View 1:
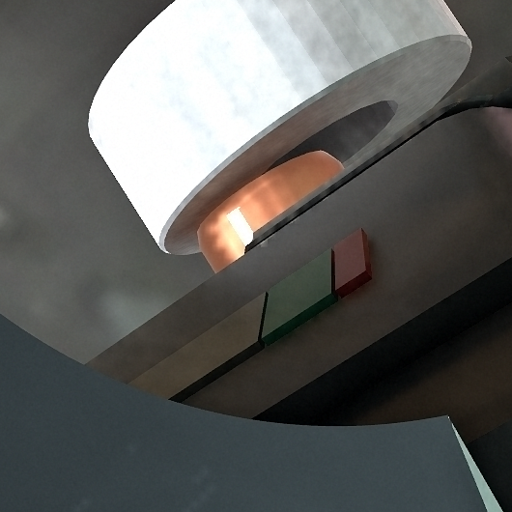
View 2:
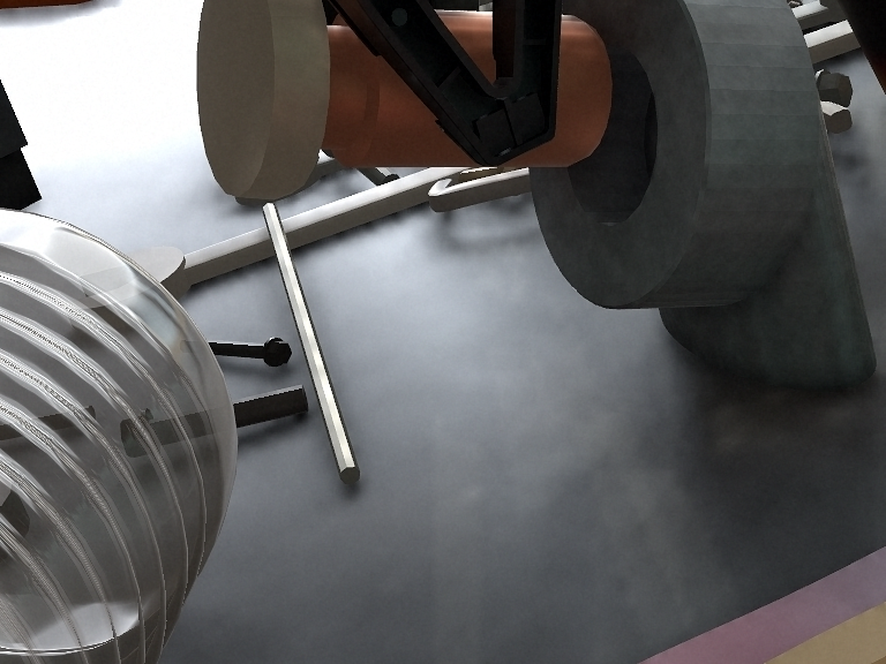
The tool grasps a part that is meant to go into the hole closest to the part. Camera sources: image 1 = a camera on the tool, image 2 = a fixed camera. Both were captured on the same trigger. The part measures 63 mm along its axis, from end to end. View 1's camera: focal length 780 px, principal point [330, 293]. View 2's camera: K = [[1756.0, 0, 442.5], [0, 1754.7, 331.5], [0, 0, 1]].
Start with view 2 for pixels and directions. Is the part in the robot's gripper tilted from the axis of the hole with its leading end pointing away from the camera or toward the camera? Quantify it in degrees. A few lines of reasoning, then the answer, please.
If it were straight, the part would be seen about 60° from end-on
It's seen about 61° from end-on
Its rear end leans 61 - 60 = 1° away from the camera, so its leading end points toward the camera
Answer: toward, 1°

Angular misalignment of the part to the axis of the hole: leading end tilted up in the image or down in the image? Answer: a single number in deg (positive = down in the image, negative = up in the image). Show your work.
Leading end at [576, 91]
50 mm back along its center line: [305, 87]
If it were straight, that would be at [306, 84]
The difference has a component of 2.5 px down in the image
At about 6.27 px/mm, that's 2.5 / 6.27 = 0.4 mm
Its rear end leans asin(0.4 / 50) = 0° that way
Answer: 0

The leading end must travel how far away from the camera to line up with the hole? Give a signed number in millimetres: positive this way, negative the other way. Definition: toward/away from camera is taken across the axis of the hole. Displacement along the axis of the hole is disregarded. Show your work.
View 2: leading end at [576, 91], hole at [608, 134]
View 1: leading end at [262, 194], hole at [319, 157]
Let g be the gap along the axis, d the offset away from view 2's camera, and s the offset downward in view 2
s ≈ -7.2 mm
In view 2 it looks 5.7 mm out along the axis: 0.86 g + 0.51 d + 0.01 s = 5.7
In view 1 it looks -10.6 mm across the axis (right is positive): -0.98 d + 0.19 s = -10.6
Solving: g = 1.1 mm, d = 9.4 mm
Answer: -9.4
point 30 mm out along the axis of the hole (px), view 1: [419, 311]
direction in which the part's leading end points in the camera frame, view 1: [-0.54, -0.84, 0.05]
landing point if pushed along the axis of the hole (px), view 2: [582, 91]
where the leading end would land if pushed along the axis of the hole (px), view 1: [259, 189]

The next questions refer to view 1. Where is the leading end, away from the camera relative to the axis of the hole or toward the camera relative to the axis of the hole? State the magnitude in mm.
toward, 4.8 mm

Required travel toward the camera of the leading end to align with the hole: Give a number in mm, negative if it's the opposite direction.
-4.8
